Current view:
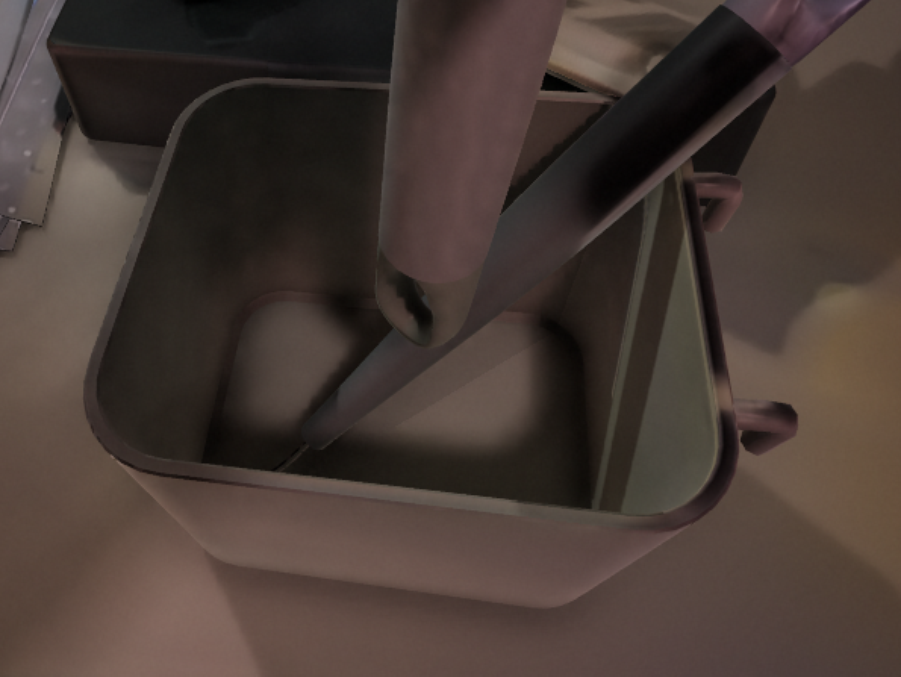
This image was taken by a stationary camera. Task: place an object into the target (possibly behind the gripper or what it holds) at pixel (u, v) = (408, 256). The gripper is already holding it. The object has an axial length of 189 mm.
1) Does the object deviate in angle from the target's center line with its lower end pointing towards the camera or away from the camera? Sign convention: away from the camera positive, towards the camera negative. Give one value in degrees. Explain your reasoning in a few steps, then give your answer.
Lower end at [416, 326]
50 mm back along its center line: [461, 86]
If it were straight, that would be at [436, 77]
The difference has a component of 6.6 px towards the camera
At about 7.48 px/mm, that's 6.6 / 7.48 = 0.9 mm
Its rear end leans asin(0.9 / 50) = 1° that way, so its lower end points away from the camera
=> 1

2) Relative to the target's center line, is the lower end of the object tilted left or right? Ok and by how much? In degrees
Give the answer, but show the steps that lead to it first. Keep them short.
Lower end at [416, 326]
50 mm back along its center line: [461, 86]
If it were straight, that would be at [436, 77]
The difference has a component of 25.9 px right
At about 10.72 px/mm, that's 25.9 / 10.72 = 2.4 mm
Its rear end leans asin(2.4 / 50) = 3° that way, so its lower end points left
=> Left, 3 degrees

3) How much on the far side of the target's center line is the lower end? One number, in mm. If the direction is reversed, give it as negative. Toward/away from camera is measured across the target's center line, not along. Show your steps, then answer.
Lower end at [416, 326], target at [408, 256]
Gap along the axis ≈ 0.1 mm
Pushed straight in, it lands at [416, 327]
Its miss has a component of 70.2 px towards the camera
Scale that way ≈ 5.57 px/mm
Offset = 70.2 / 5.57 = 12.6 mm
=> -12.6

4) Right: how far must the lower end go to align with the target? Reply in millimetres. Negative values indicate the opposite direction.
-1.9
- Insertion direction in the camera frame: [0.06, 0.57, 0.82]
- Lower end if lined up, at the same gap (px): [408, 255]
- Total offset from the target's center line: 12.7 mm
